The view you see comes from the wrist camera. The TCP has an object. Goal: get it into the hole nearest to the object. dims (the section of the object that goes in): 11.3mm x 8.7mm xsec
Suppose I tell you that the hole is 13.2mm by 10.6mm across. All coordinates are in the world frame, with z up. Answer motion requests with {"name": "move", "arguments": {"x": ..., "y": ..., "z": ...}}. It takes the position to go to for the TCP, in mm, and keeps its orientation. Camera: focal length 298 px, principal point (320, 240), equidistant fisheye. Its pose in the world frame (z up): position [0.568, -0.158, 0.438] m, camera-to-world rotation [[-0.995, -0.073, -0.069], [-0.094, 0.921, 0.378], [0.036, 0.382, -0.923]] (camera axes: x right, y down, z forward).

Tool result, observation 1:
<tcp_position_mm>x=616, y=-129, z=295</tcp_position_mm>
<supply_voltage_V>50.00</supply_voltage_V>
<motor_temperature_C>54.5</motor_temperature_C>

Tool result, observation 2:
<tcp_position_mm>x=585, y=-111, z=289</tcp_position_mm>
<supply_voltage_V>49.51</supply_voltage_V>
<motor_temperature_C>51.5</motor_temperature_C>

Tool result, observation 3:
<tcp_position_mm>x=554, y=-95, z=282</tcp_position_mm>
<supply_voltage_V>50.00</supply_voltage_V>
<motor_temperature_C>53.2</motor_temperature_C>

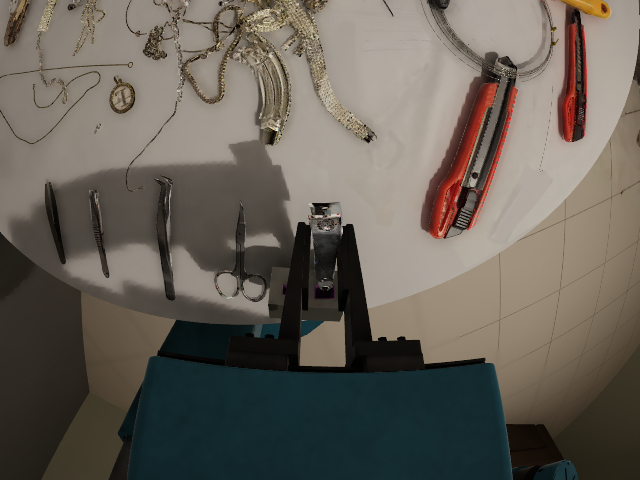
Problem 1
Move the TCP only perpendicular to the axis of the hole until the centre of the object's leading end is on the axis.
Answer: {"name": "move", "arguments": {"x": 554, "y": -94, "z": 284}}
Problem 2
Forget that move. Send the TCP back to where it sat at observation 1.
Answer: {"name": "move", "arguments": {"x": 616, "y": -129, "z": 295}}
